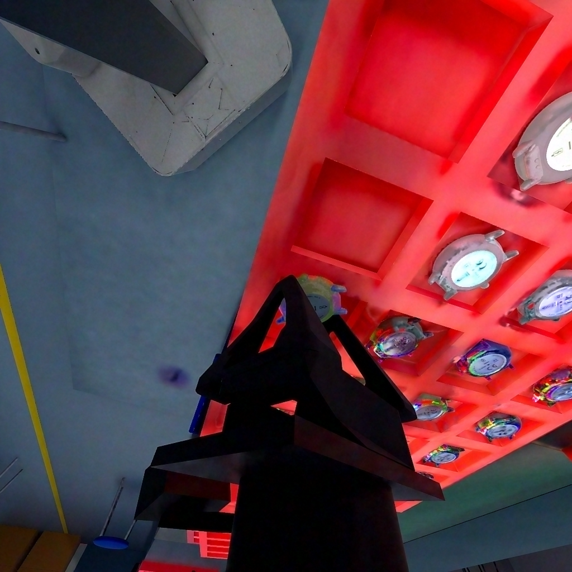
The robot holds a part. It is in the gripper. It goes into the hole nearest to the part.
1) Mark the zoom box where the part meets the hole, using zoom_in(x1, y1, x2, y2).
zoom_in(210, 180, 440, 410)
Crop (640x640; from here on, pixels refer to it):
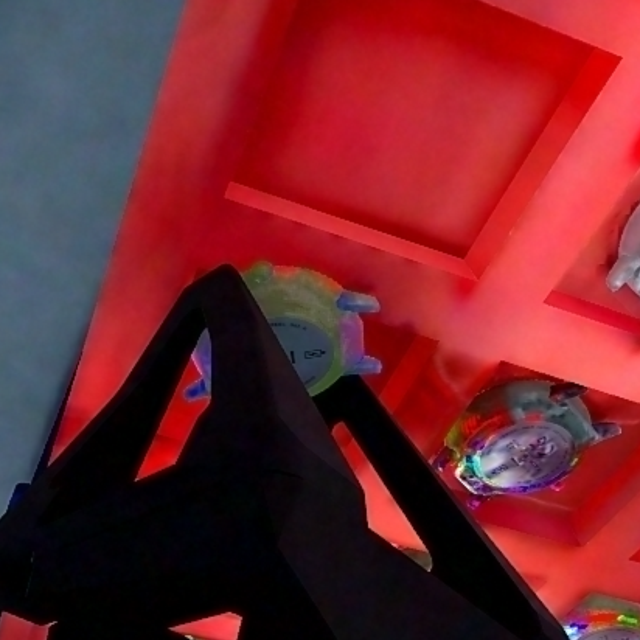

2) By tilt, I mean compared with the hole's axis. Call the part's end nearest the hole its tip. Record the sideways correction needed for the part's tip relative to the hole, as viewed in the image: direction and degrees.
Right, 2°

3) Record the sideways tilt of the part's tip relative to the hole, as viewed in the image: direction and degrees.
Left, 2°

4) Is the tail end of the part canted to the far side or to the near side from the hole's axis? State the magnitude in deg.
Far side, 8°

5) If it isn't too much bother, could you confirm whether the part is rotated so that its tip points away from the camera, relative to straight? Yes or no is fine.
No

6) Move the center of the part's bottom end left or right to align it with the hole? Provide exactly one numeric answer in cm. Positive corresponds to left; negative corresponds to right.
-0.05

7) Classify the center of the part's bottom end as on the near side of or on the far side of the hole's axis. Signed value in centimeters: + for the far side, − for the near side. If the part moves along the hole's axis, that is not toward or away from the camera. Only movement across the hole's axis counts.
-2.36

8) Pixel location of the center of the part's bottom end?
(272, 328)

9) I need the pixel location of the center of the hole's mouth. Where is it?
(280, 387)

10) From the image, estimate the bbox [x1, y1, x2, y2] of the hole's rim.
[135, 265, 440, 485]

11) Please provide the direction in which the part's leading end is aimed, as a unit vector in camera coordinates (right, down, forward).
[-0.03, -0.64, 0.77]

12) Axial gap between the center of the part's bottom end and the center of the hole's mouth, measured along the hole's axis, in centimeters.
0.48 cm

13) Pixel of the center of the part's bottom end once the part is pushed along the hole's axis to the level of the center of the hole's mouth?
(271, 318)

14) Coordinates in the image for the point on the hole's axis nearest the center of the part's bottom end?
(281, 399)
